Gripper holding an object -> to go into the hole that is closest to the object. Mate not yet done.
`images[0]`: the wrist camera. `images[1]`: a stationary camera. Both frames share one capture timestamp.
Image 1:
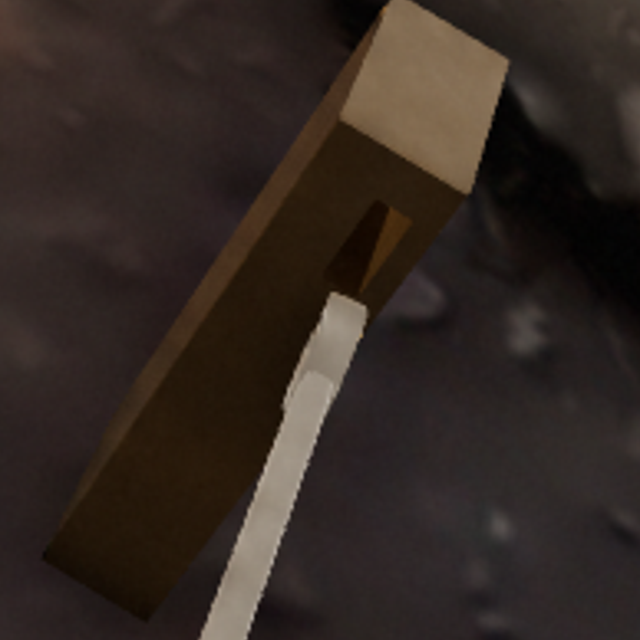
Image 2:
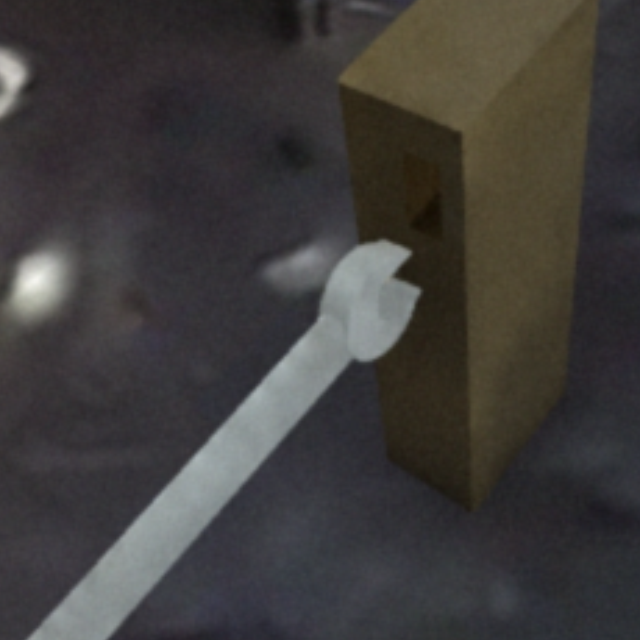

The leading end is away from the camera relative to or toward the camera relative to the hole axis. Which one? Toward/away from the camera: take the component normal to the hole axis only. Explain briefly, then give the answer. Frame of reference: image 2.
Image 2: leading end at (402, 264), hole at (422, 197)
Image 1: leading end at (339, 319), hole at (366, 249)
Let g be the gap along the axis, d the offset away from image 2's camera, and s the offset to the right in image 2
s ≈ 3.9 mm
In image 2 it looks 8.7 mm out along the axis: 0.85 g + 0.53 d - 0.01 s = 8.7
In image 1 it looks -0.1 mm across the axis (right is positive): -0.63 d + 0.78 s = -0.1
Solving: g = 7.2 mm, d = 5.0 mm
Final answer: Away
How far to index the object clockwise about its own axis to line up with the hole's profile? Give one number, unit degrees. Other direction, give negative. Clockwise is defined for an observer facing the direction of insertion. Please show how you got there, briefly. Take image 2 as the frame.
Across its leading end, its midline runs from (387, 258) to (418, 270)
Matched to the hole, that would run from (386, 256) to (418, 272)
So it's rolled about 8° counterclockwise
Final answer: 8
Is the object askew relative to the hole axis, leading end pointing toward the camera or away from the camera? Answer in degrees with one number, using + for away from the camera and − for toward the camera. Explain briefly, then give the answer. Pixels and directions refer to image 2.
Leading end at (402, 264)
50 mm back along its center line: (159, 537)
If it were straight, that would be at (160, 539)
The difference has a component of 0.6 px toward the camera
At about 1.64 px/mm, that's 0.6 / 1.64 = 0.4 mm
Its back end leans asin(0.4 / 50) = 0° that way
Final answer: 0
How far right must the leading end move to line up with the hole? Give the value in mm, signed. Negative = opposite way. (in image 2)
-3.9
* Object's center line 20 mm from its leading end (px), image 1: (299, 429)
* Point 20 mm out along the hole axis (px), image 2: (333, 296)
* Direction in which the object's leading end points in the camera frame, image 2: [0.68, -0.63, 0.37]
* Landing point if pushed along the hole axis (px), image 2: (432, 230)
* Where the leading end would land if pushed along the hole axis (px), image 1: (352, 284)
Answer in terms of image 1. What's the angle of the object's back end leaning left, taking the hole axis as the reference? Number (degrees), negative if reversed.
0
